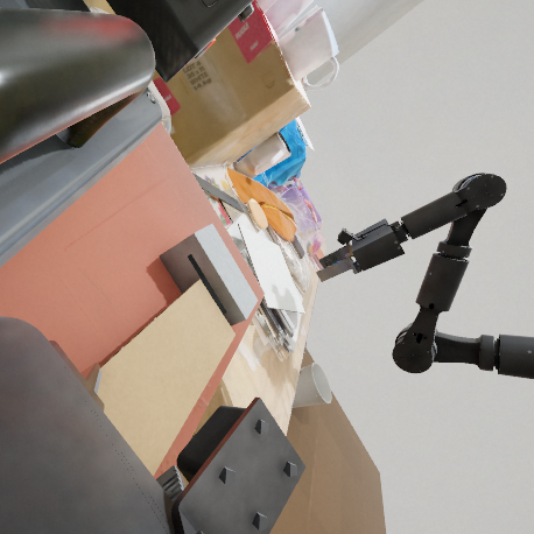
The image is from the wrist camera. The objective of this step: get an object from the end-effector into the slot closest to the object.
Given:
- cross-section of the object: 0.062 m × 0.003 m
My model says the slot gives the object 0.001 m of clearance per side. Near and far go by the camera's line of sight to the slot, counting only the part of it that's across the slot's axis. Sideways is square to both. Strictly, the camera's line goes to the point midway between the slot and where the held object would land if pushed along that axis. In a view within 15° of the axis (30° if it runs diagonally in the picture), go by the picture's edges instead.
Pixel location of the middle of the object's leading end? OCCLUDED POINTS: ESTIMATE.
[217, 307]
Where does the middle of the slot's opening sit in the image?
[207, 284]
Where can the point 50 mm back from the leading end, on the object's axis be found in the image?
[196, 334]
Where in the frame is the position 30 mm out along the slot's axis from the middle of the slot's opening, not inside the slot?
[194, 296]
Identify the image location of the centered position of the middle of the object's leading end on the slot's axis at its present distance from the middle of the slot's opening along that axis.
[204, 287]
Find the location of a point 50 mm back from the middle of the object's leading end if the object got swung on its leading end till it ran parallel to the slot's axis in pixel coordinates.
[195, 333]
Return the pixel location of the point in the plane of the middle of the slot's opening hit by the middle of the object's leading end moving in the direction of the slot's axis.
[219, 304]
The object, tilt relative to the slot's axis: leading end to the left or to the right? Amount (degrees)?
left, 1 degree
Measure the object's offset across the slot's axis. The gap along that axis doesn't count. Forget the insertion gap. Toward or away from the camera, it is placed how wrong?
Too far away from the camera
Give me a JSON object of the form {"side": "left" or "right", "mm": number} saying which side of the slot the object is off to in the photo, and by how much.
{"side": "right", "mm": 21.2}
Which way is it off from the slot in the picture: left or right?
Right
